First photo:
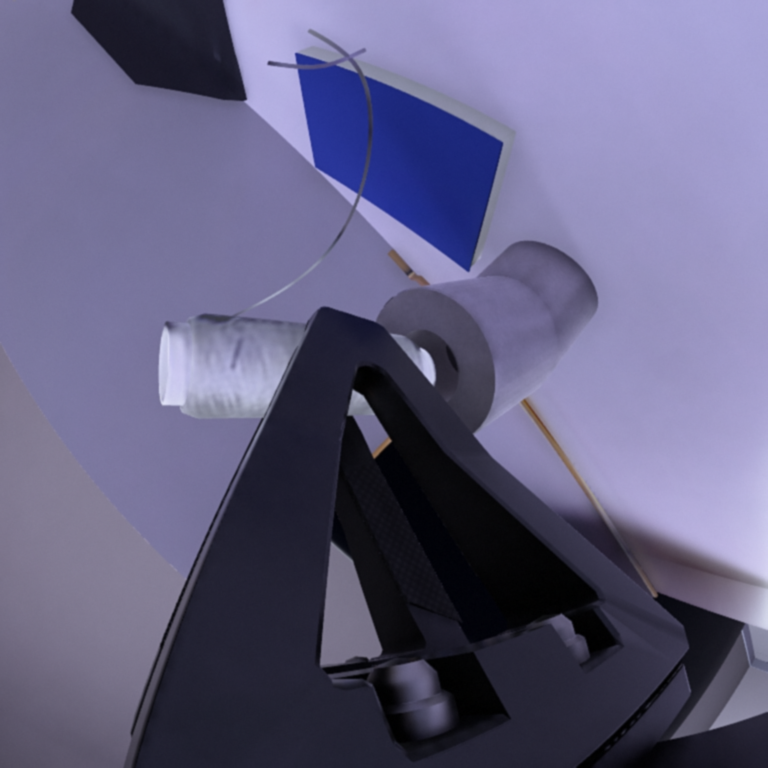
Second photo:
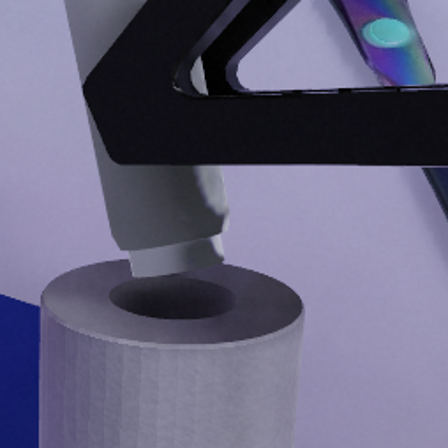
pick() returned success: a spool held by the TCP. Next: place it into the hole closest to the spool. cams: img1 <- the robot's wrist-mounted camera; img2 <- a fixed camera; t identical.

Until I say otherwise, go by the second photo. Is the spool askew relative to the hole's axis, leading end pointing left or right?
Right
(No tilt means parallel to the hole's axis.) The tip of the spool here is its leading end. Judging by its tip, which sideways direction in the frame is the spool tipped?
Right
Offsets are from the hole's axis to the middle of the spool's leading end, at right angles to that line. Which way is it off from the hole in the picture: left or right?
Right
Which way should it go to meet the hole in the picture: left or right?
Left
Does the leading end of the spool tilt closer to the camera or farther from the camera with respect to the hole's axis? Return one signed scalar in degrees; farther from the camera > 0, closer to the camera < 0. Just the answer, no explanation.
-12
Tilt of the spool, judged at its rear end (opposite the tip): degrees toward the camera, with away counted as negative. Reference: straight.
-12°
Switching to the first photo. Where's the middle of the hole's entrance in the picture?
(425, 368)
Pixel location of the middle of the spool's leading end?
(414, 376)
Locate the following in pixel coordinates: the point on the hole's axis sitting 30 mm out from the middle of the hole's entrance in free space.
(332, 406)
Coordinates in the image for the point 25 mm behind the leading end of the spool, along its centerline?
(325, 371)
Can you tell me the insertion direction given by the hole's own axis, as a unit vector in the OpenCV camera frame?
[0.70, -0.28, 0.65]
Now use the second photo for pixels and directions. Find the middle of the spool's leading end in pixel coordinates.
(179, 269)
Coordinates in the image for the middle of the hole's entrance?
(173, 297)
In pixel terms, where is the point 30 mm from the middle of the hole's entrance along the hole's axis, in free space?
(182, 106)
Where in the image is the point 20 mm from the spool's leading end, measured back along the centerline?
(154, 140)
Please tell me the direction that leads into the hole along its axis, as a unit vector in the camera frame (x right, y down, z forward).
[-0.06, 0.94, 0.34]
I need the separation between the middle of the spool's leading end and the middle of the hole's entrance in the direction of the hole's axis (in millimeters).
4.8
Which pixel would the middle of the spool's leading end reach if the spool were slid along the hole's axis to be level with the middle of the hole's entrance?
(177, 298)
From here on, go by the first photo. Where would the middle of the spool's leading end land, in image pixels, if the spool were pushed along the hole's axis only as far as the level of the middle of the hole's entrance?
(427, 371)
